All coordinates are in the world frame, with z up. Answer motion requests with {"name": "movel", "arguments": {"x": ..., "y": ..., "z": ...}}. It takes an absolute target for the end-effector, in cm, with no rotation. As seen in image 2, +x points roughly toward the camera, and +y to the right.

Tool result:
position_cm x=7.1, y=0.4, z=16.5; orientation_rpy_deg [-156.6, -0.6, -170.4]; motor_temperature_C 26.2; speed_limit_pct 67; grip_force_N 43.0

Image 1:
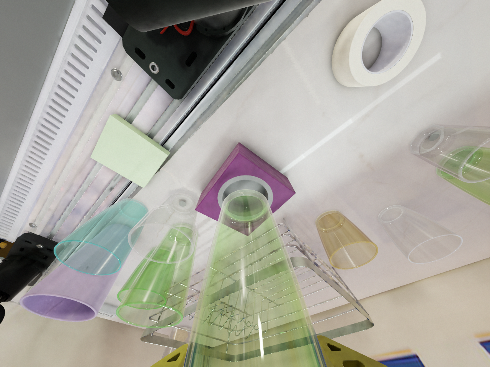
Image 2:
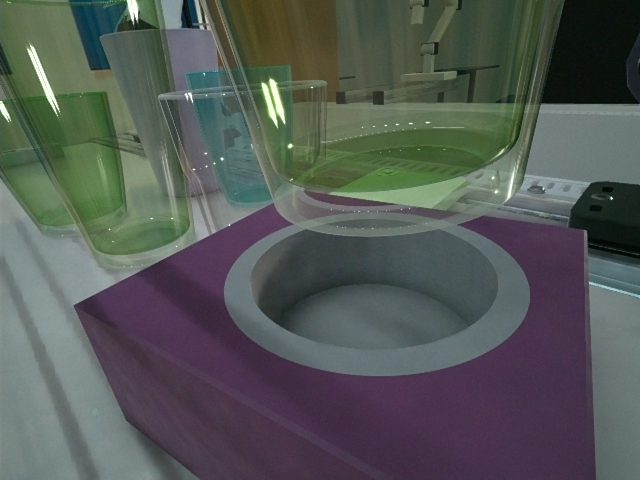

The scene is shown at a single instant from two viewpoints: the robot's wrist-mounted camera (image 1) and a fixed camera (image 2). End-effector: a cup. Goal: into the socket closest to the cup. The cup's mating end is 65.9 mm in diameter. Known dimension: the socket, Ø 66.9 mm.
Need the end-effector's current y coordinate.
0.4 cm
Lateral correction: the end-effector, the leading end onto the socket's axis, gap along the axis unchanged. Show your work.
Now at x=7.1, y=0.4, z=16.5
Move by x=0.1, y=-0.6, z=0.0
x: 7.1 + 0.1 = 7.2
y: 0.4 - 0.6 = -0.2
z: 16.5 + 0.0 = 16.5
So: {"name": "movel", "arguments": {"x": 7.2, "y": -0.2, "z": 16.5}}
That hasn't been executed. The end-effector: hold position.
{"name": "movel", "arguments": {"x": 7.1, "y": 0.4, "z": 16.5}}
